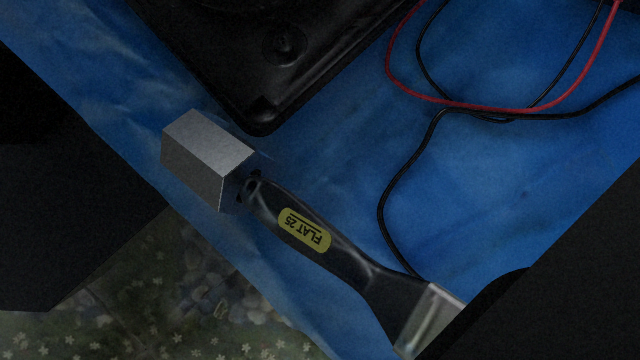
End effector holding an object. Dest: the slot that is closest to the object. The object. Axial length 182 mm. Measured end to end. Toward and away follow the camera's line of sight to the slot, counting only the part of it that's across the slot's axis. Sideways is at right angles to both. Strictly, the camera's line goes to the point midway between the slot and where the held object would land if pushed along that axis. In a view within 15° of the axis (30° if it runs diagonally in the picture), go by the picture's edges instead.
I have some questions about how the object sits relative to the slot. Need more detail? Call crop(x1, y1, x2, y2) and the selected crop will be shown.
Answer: crop(180, 120, 380, 320)
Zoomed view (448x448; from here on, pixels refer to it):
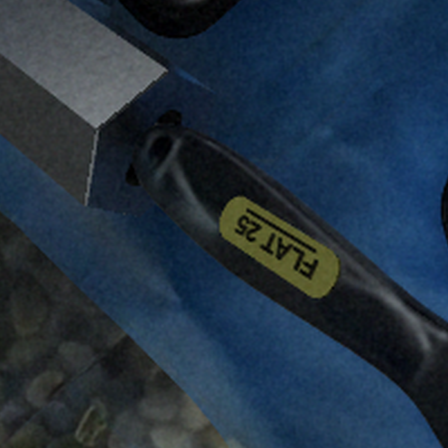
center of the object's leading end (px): [142, 141]
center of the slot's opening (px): [154, 148]
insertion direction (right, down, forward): [-0.74, -0.50, 0.46]
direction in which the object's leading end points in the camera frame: [-0.64, -0.38, 0.67]
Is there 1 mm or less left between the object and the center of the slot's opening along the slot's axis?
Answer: yes
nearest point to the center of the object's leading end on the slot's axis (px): [156, 150]
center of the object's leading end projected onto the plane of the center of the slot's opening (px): [139, 139]
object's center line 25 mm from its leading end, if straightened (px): [214, 196]
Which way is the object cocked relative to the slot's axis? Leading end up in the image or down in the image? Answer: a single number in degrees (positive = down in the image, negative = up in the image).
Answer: 0
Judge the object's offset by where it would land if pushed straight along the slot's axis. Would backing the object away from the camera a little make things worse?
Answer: No
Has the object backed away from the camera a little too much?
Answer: No
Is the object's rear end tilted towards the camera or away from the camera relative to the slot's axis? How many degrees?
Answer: 15° towards
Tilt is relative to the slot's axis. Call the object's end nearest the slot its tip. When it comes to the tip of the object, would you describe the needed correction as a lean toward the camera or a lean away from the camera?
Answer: Toward
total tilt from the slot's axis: 15°
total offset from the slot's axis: 0.69 cm
